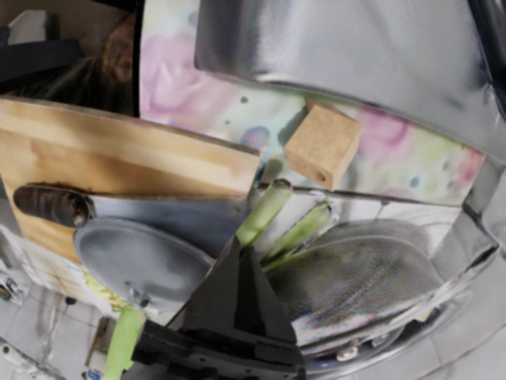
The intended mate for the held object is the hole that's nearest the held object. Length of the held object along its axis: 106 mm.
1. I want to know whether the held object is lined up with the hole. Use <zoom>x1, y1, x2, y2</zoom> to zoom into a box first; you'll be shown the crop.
<zoom>190, 110, 330, 250</zoom>
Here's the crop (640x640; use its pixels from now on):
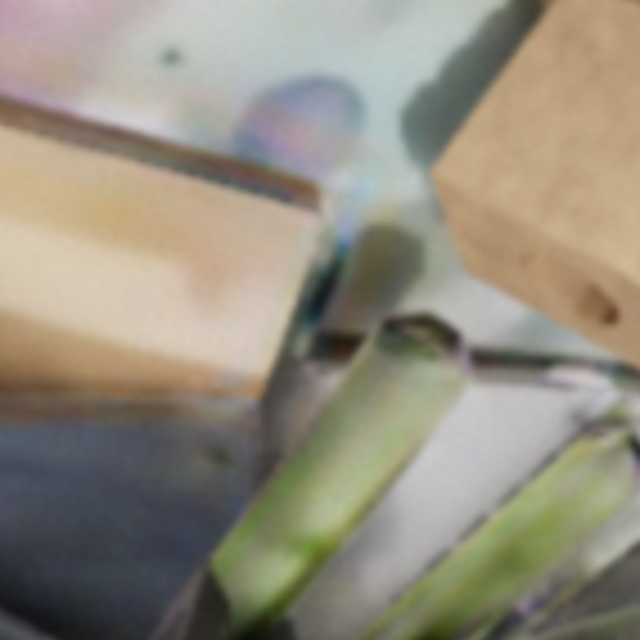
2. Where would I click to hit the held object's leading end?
[447, 322]
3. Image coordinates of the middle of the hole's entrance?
[569, 289]
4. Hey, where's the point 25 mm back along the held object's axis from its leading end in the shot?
[346, 462]
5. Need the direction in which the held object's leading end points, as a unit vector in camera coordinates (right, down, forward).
[0.57, -0.81, -0.14]
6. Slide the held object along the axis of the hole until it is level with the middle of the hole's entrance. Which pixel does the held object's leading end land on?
[491, 258]
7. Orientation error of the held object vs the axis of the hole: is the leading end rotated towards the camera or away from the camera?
Towards
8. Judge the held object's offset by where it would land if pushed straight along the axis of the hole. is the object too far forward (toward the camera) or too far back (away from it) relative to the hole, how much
too far back, 8.1 mm
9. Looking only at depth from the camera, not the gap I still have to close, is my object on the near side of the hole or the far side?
It's on the far side.
